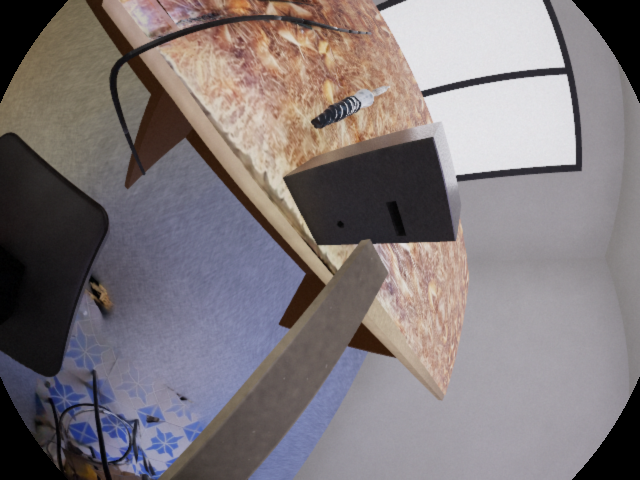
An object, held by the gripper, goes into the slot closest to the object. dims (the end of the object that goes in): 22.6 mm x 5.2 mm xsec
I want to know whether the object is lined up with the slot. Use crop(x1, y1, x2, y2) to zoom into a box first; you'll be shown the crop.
crop(170, 80, 490, 400)
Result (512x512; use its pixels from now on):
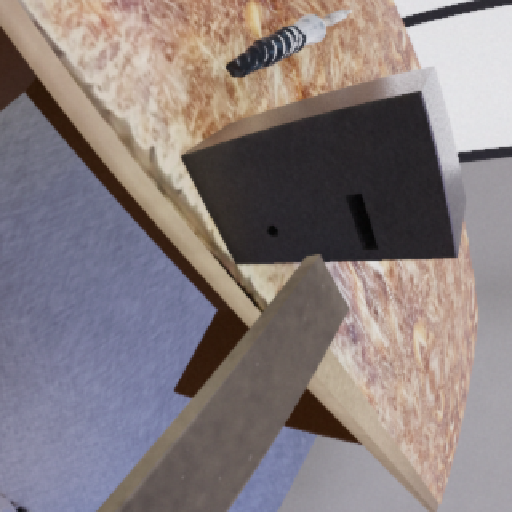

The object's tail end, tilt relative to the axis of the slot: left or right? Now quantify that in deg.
left, 1°

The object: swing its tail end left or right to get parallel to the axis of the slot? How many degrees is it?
right, 1°

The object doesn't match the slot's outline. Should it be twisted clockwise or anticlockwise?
clockwise

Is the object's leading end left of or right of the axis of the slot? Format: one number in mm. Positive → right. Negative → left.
-0.1

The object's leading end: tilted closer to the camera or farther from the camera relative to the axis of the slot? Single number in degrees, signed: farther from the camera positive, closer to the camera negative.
-2

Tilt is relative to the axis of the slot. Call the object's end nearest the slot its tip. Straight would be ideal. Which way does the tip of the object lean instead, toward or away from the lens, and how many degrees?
Toward the lens, 2°

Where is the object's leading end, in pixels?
[328, 283]

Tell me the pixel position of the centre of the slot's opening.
[362, 223]

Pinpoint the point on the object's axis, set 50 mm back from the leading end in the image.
[238, 419]

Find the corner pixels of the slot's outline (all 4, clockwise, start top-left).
[345, 195], [361, 193], [378, 249], [362, 249]

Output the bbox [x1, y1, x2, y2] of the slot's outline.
[345, 193, 378, 249]

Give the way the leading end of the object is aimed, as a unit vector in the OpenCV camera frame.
[0.54, -0.60, 0.58]

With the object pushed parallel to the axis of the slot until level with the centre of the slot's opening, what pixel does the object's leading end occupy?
[362, 223]
